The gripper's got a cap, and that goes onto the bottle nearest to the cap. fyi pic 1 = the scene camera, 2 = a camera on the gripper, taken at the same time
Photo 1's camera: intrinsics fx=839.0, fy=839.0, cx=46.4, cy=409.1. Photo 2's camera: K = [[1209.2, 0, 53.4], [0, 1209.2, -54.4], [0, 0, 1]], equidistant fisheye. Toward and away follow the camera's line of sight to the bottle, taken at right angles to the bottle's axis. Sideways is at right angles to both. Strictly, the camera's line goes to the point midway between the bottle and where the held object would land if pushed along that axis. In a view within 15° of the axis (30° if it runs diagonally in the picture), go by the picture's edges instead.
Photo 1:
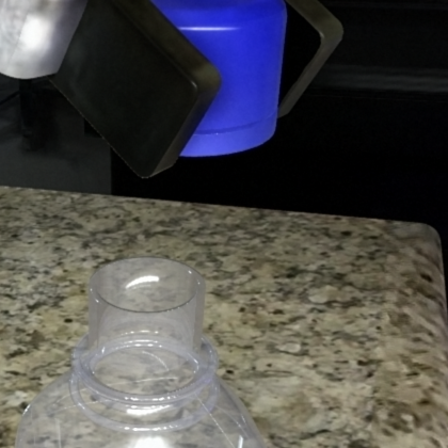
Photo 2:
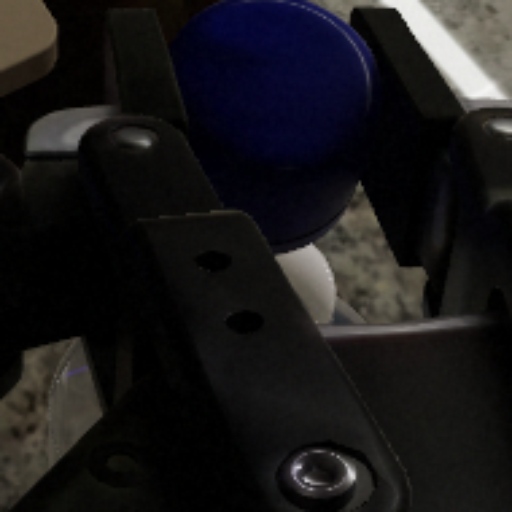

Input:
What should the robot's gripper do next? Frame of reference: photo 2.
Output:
Move the cap 7.6 mm right and 2.2 mm closer to the camera. Then push it straight on.
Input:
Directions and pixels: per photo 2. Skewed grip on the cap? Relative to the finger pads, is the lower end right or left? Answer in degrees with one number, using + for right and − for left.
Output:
1
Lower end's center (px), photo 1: [192, 127]
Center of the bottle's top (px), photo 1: [146, 284]
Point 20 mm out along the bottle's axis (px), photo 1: [149, 197]
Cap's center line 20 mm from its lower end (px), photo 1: [199, 14]
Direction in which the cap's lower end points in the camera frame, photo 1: [0.04, 0.80, 0.60]
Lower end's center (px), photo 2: [253, 162]
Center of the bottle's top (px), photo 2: [262, 288]
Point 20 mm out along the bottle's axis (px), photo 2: [282, 234]
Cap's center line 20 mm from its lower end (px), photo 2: [272, 87]
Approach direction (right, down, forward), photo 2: [-0.01, 0.66, 0.76]
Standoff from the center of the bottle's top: 33.5 mm
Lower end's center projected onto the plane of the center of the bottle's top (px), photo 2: [223, 263]
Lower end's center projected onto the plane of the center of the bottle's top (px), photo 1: [182, 281]
